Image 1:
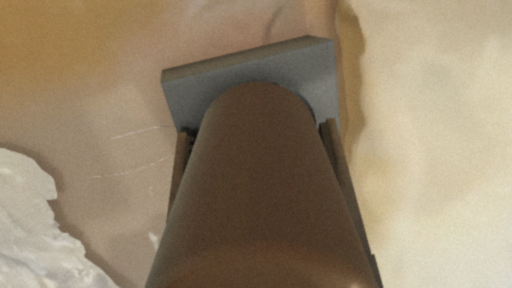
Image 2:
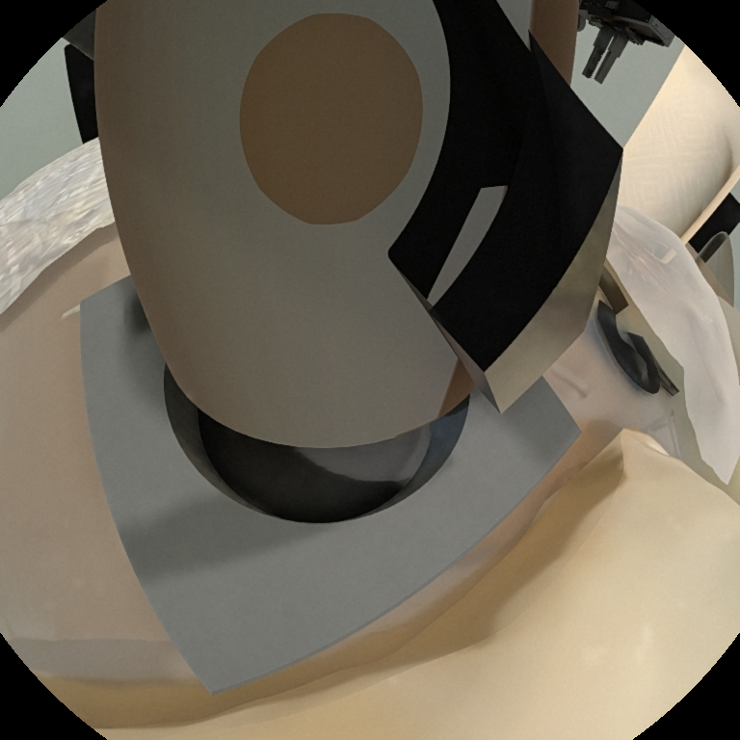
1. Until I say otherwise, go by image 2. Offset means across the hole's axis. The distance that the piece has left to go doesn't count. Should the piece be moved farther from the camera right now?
No

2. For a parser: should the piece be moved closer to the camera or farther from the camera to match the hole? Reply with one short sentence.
It should be moved closer to the camera.

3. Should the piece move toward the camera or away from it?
toward

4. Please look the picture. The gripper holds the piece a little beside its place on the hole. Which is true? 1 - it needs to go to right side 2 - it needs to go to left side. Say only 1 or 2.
2

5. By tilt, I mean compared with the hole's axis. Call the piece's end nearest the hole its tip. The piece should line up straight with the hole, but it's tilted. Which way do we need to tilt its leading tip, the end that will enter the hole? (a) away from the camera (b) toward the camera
a

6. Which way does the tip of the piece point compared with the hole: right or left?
Right

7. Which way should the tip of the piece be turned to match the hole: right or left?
Left
